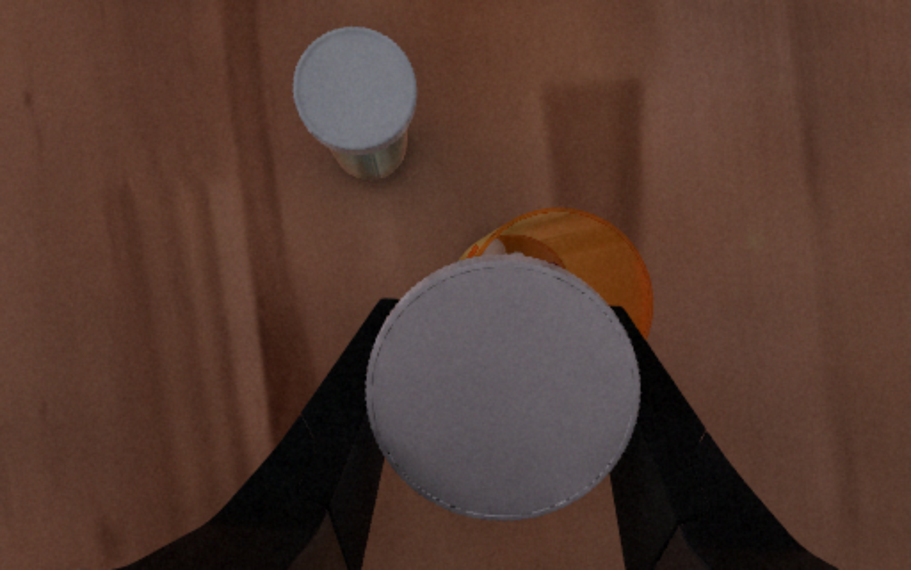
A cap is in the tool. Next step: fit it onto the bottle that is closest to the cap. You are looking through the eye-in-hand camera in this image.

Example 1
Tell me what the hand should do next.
Tilt the cap's rear end 5.8° to the right and 10.2° toward the top of the picture, pivoting on its leading end. Shift the cap 16.1 mm to the right and 12.6 mm toward the top of the picture. Then push it straight on.
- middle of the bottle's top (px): [559, 304]
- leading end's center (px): [500, 383]
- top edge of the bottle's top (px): [559, 206]
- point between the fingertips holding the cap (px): [498, 318]
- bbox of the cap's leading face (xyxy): [369, 253, 633, 504]
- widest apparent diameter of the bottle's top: 196 px
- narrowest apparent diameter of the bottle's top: 189 px
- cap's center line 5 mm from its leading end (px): [501, 393]
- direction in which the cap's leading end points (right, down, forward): [0.03, -0.19, 0.98]
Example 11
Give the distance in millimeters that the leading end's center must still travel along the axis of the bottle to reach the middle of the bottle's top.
Unclear when looking along the axis: about 15 to 31 mm. A side view would settle it.
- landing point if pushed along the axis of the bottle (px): [483, 364]
